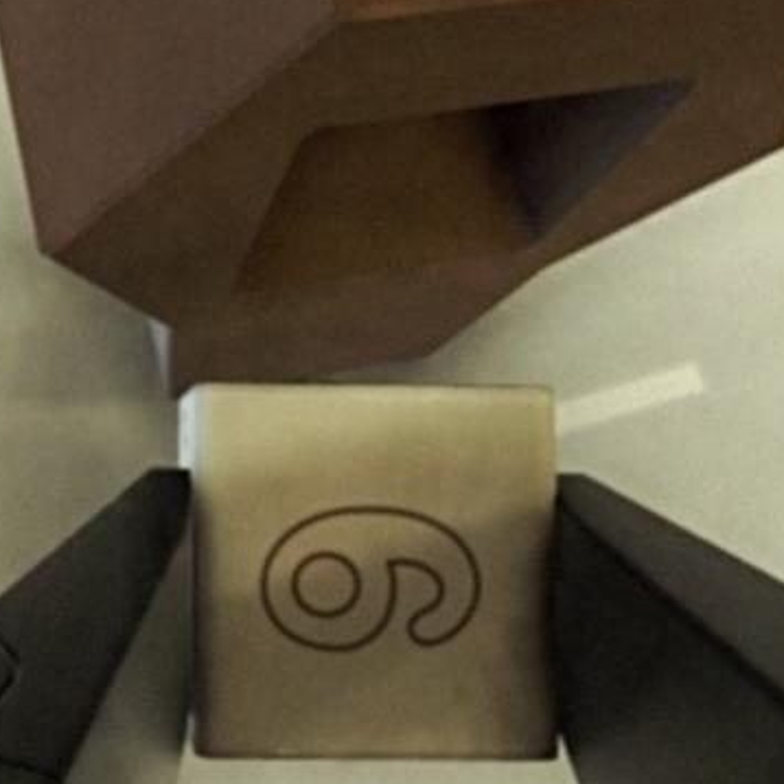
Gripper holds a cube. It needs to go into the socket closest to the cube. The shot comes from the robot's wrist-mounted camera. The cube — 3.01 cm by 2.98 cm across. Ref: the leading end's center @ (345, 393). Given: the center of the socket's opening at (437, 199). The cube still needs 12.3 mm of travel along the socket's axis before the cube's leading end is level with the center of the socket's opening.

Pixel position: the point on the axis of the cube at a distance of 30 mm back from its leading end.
(345, 718)

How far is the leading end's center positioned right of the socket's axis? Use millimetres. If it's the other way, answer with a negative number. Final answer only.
-12.6

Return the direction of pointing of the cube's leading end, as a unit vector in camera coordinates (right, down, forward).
[0.01, -1.00, 0.07]

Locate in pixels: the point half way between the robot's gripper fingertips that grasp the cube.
(335, 525)

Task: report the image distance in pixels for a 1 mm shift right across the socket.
11.9

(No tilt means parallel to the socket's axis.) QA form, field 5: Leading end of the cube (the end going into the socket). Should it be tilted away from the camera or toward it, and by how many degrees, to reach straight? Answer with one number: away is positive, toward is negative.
9.4°

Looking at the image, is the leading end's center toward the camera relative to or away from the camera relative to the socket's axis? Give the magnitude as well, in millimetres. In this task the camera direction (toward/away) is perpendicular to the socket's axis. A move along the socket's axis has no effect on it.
away, 9.7 mm

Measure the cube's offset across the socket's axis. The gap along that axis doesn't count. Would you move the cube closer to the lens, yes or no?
Yes

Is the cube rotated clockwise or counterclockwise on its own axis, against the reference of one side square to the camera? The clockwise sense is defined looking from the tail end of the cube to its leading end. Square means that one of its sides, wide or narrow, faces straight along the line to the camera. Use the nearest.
clockwise

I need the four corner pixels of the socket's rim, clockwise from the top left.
(304, 130), (707, 74), (532, 248), (226, 297)

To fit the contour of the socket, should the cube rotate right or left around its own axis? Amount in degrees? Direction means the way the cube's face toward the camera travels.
right, 6.4°

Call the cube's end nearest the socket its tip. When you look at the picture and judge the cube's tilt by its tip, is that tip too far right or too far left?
The tip is too far right.

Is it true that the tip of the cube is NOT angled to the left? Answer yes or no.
yes

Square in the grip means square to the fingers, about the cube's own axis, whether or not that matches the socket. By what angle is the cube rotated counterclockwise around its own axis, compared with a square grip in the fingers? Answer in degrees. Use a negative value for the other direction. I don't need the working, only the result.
-5.3
